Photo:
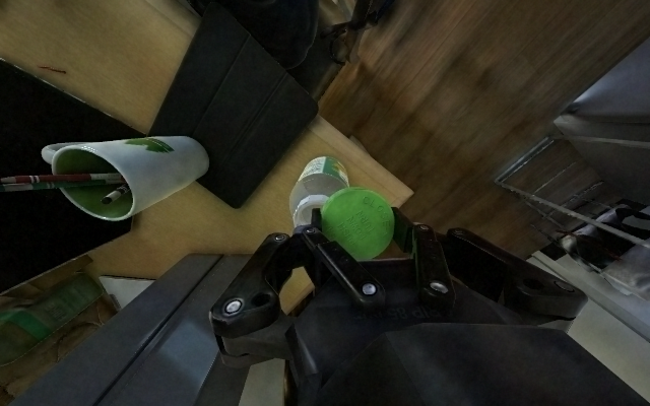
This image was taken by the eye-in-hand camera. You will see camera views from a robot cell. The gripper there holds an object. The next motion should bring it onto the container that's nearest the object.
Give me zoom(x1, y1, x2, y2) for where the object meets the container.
zoom(240, 90, 480, 330)
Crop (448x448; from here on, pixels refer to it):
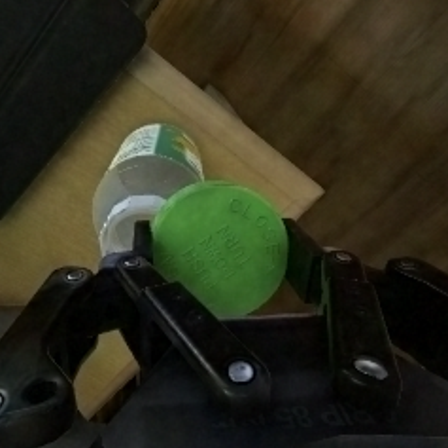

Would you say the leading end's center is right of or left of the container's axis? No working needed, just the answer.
right

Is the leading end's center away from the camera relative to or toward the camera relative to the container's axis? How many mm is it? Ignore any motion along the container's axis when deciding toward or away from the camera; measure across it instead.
22.4 mm toward

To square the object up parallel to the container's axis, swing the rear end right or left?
left

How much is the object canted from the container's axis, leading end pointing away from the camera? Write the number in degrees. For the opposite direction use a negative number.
15

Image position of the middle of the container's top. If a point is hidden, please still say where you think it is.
(144, 246)

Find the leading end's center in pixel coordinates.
(211, 243)

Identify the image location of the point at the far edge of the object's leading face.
(210, 303)

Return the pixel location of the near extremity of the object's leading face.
(213, 180)

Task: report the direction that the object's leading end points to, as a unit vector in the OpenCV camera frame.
[-0.04, -0.18, 0.98]

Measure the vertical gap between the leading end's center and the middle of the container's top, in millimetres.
32.7

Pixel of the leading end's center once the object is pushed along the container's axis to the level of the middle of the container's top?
(207, 213)
